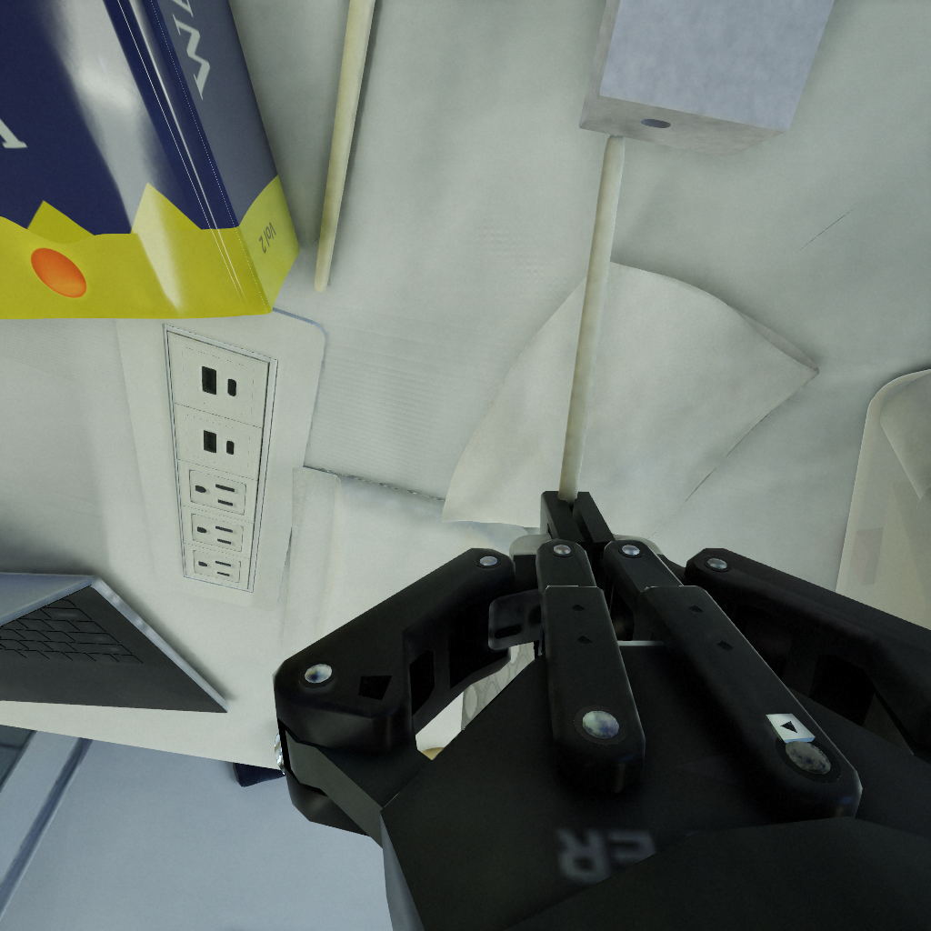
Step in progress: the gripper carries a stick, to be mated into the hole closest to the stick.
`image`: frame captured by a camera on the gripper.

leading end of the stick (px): x=616, y=135
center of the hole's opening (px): x=655, y=123
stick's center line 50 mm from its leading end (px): x=586, y=361
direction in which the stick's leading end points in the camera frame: [0.00, -0.83, -0.56]
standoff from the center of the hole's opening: 2.7 mm
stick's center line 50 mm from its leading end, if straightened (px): x=558, y=370
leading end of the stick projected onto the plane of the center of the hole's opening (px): x=620, y=120
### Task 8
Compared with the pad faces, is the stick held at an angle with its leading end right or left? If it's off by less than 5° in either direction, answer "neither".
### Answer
neither
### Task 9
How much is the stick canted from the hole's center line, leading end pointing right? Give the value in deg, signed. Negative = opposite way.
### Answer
-7
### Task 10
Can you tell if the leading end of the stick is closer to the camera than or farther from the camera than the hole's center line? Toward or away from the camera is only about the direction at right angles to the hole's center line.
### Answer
farther
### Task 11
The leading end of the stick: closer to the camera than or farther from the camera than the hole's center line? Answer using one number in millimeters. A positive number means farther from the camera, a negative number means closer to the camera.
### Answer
1.5
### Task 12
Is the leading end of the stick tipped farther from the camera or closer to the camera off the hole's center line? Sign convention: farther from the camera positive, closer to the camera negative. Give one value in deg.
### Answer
-14
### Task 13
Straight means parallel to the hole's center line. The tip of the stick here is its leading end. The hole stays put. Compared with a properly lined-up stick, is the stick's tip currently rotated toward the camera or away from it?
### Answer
The tip is rotated 14° toward the camera.
